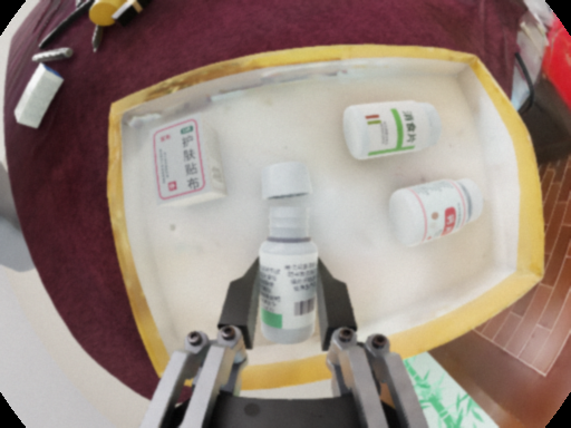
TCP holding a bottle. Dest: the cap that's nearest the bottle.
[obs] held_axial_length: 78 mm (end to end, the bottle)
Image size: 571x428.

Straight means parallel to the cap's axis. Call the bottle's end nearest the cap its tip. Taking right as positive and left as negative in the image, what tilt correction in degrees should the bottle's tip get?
-7°
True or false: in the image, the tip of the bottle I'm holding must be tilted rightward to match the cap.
False
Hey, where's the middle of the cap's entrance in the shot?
(287, 196)
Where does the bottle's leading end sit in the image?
(289, 207)
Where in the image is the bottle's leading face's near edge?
(288, 206)
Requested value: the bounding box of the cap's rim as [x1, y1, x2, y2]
[265, 192, 309, 199]
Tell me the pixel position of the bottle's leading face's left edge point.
(270, 207)
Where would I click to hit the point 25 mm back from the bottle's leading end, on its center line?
(288, 251)
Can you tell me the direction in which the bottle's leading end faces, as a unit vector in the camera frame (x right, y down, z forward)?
[0.01, -1.00, 0.00]
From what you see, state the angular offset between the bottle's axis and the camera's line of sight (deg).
89
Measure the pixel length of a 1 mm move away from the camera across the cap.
0.1
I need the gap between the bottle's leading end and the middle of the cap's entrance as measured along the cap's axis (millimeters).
6.5
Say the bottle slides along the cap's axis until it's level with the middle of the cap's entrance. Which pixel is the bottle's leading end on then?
(287, 196)
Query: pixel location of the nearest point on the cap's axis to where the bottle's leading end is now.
(289, 207)
